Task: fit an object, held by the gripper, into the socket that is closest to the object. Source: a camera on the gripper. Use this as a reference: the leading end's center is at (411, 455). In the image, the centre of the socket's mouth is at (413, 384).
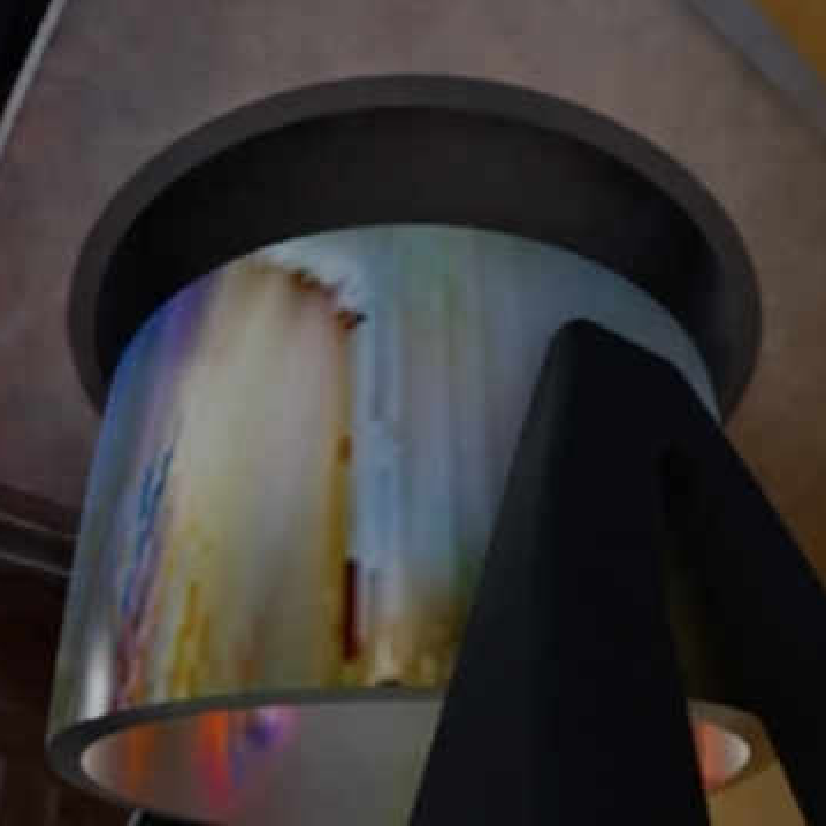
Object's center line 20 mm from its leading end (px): (412, 586)
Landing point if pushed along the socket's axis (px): (411, 434)

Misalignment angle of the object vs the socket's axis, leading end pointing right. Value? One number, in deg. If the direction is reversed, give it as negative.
-0.9

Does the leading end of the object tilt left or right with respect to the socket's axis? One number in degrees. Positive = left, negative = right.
0.9
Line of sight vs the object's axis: 56.4 degrees

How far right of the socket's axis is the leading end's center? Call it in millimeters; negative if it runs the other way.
-0.2
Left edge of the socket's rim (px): (105, 386)
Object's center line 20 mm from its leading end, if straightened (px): (409, 584)
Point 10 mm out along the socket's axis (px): (413, 446)
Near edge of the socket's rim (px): (419, 105)
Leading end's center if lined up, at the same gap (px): (413, 406)

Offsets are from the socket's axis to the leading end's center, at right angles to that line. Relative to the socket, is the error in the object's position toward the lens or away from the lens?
Away from the lens

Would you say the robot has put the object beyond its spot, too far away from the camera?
Yes
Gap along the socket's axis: 3.7 mm

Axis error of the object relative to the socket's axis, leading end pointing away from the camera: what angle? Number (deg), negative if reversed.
-1.3
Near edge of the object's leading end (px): (414, 225)
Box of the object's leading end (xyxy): [109, 225, 710, 582]
